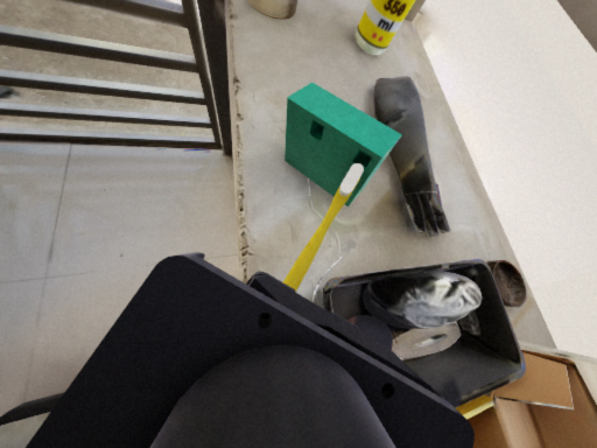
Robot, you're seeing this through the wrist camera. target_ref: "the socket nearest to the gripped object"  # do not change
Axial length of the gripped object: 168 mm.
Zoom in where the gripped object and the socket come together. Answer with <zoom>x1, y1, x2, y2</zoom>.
<zoom>310, 100, 430, 220</zoom>
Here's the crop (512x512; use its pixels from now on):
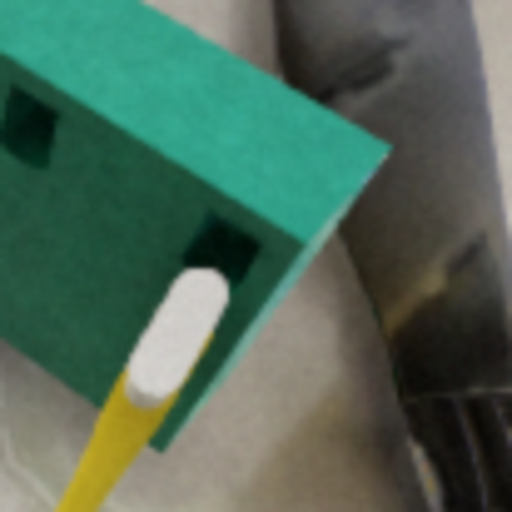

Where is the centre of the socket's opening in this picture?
(218, 256)

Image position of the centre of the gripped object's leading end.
(205, 287)

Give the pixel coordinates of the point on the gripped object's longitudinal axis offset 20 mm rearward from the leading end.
(160, 364)

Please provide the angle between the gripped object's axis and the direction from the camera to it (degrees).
56

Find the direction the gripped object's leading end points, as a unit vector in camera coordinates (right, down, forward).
[0.52, -0.84, 0.19]

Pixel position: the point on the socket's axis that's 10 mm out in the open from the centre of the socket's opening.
(193, 282)

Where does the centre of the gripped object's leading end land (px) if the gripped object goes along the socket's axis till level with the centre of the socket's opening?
(224, 267)

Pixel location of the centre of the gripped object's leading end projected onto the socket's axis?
(200, 275)

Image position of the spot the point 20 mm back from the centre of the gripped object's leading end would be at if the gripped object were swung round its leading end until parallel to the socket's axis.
(152, 343)

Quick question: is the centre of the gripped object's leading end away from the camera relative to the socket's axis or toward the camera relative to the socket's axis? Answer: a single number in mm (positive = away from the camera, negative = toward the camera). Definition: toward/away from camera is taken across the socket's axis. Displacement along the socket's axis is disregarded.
1.2

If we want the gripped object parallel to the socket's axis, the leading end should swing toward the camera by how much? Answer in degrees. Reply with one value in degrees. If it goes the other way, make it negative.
-12

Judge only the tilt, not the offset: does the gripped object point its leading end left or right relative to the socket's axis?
Left
